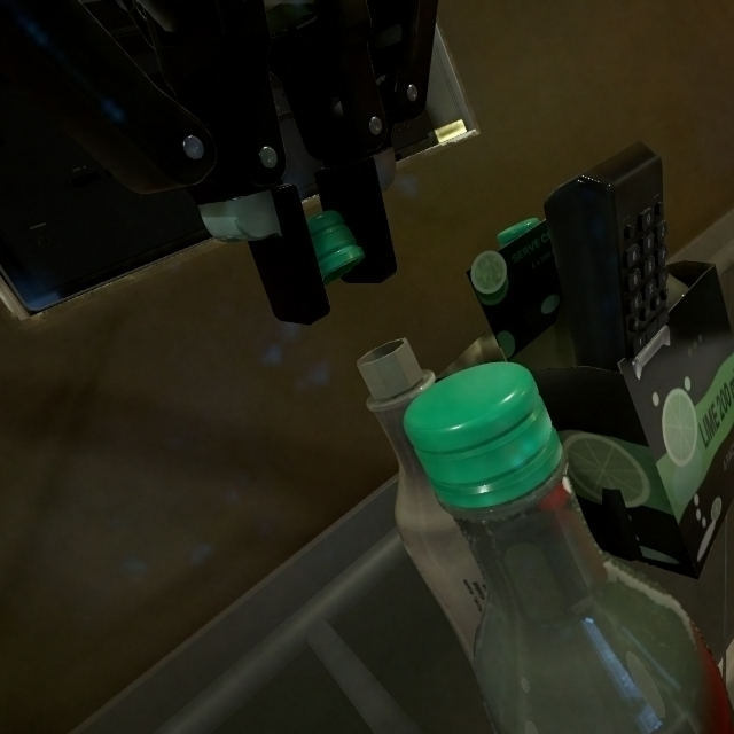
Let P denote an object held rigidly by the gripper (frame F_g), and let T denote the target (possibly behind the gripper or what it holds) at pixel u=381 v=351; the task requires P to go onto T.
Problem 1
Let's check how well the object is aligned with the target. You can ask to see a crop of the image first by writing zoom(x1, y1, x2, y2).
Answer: zoom(240, 190, 480, 430)
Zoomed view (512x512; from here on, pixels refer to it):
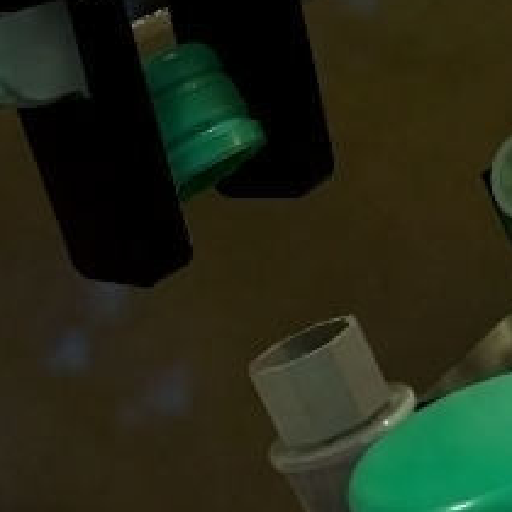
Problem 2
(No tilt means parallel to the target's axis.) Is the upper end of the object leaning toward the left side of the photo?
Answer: Yes
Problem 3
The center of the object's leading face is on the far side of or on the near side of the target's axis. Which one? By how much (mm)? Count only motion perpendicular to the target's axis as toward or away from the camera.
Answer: near side, 6.8 mm
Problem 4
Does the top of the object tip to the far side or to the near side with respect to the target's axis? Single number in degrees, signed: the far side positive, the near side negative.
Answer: +8
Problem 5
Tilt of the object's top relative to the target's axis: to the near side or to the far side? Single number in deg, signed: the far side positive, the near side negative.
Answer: +8
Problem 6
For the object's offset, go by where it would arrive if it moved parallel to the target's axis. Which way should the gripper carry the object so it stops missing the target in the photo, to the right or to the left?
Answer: It should carry it to the right.
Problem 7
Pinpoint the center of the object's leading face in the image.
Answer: [194, 186]
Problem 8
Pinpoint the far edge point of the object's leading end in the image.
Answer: [200, 193]
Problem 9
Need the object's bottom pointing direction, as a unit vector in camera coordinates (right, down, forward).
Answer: [0.52, 0.85, 0.09]
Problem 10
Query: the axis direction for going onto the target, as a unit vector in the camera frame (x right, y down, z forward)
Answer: [0.44, 0.87, 0.23]
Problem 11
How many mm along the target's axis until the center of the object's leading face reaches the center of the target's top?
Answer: 30.1 mm
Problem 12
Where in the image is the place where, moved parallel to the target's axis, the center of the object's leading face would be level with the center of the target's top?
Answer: [282, 364]
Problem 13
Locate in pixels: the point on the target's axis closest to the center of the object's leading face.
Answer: [218, 172]
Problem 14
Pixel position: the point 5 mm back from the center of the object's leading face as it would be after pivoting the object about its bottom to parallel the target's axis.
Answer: [179, 155]
